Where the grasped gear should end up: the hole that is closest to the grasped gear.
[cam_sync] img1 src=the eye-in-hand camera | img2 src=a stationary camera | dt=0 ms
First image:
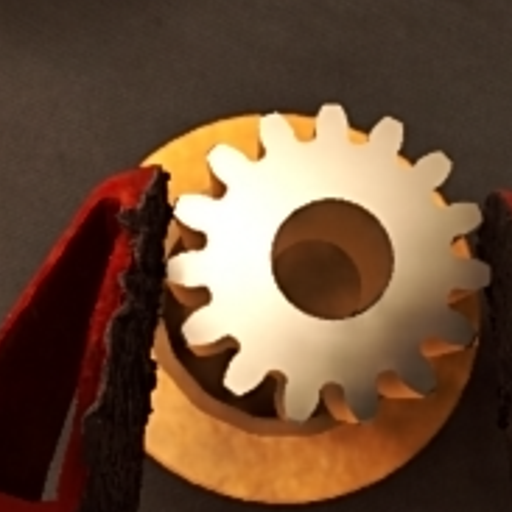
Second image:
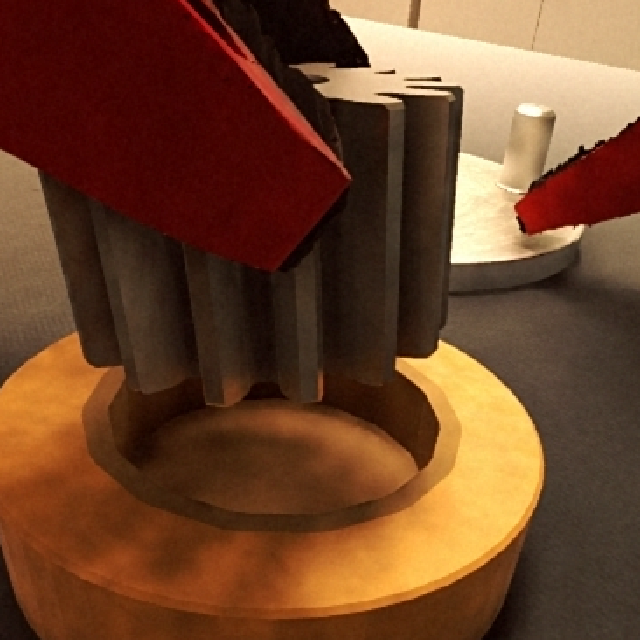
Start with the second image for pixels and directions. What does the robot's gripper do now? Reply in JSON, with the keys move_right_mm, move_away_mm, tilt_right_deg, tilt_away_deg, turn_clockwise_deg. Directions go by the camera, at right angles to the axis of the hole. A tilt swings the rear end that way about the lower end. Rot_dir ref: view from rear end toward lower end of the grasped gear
{"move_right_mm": 1.9, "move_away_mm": 2.9, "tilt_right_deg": 5, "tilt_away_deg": -3, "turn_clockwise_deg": 0}
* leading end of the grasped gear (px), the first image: (313, 286)
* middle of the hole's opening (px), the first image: (285, 296)
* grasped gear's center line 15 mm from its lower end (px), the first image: (323, 271)
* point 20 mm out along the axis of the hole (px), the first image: (298, 266)
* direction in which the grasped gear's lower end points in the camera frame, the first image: [-0.06, 0.31, 0.95]
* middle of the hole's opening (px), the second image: (280, 408)
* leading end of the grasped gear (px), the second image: (268, 321)
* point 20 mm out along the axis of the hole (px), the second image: (286, 264)
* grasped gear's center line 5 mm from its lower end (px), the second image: (265, 280)
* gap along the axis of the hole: 14 mm
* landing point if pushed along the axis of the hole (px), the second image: (266, 420)
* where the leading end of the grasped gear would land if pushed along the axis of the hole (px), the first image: (302, 305)
